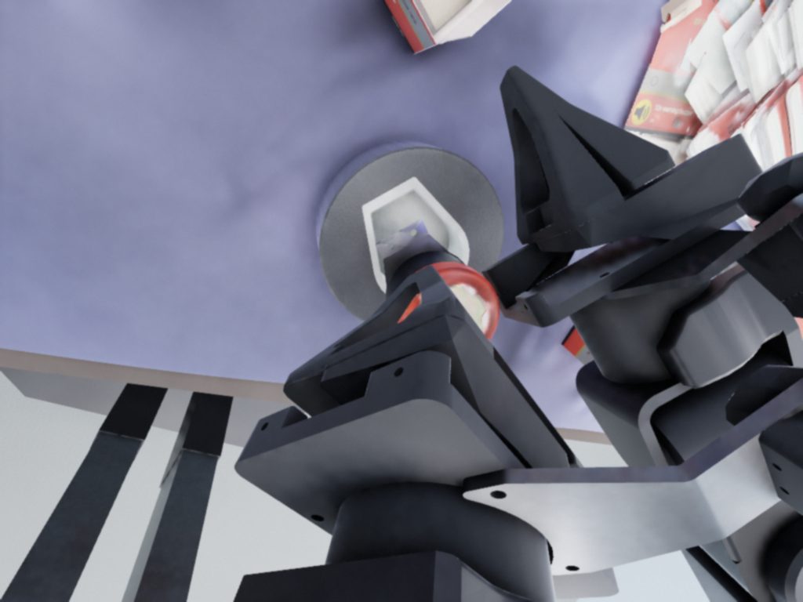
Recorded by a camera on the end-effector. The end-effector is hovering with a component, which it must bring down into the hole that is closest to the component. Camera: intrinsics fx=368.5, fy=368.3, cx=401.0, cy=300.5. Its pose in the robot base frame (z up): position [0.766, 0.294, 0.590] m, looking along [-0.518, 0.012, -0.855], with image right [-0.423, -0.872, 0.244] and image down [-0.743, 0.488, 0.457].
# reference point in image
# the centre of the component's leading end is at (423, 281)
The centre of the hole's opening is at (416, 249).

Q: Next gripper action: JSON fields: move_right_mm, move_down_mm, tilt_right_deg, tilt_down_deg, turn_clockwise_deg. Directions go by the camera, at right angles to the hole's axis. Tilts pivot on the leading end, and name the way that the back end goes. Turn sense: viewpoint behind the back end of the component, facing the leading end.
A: {"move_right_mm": 4.3, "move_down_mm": -8.2, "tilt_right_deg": 3, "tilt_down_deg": 5, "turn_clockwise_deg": 0}

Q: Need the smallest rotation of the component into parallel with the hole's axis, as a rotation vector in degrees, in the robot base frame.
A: [1, -6, 0]

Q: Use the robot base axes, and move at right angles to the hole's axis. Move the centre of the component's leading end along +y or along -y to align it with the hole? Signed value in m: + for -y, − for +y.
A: 0.0075

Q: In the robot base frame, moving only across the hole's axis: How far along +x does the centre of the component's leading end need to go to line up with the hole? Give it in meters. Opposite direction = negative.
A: 0.0055

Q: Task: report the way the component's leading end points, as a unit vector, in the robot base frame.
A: [-0.11, -0.01, -0.99]
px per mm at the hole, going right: 1.5
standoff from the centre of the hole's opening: 0.0300 m
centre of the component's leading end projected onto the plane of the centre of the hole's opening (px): (410, 262)
